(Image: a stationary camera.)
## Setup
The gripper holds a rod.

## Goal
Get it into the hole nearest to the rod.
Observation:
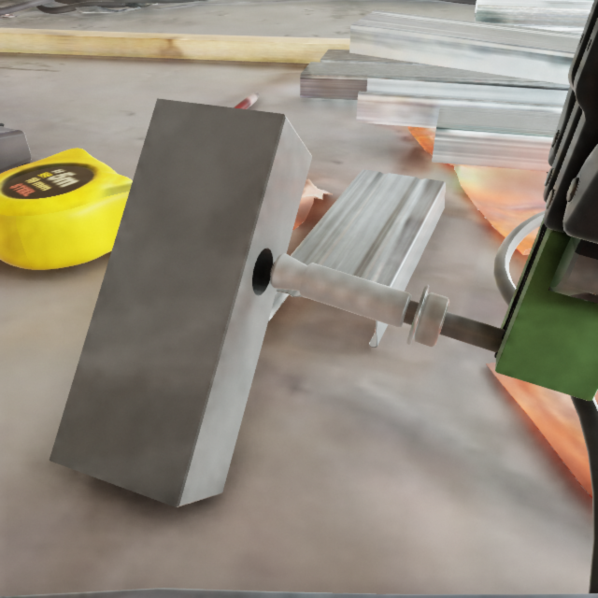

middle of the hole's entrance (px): (262, 271)
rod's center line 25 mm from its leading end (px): (359, 296)
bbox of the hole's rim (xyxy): [252, 248, 272, 295]
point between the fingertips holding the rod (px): (541, 366)
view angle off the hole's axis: 68 degrees
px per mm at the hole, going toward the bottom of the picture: 3.6
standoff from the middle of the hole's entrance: 3.9 mm
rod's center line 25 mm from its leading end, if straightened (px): (360, 287)
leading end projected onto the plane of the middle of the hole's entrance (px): (260, 265)

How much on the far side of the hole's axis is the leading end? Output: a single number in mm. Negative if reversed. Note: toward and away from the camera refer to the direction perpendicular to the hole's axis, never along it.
-2.7

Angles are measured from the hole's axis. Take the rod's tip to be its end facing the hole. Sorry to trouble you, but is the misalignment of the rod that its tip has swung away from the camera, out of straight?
No

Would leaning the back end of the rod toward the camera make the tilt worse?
No

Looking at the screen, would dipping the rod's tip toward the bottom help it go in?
Yes

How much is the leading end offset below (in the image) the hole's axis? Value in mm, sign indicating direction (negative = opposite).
-1.5

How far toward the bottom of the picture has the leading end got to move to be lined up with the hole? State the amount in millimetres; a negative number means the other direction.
+1.5
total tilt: 8 degrees
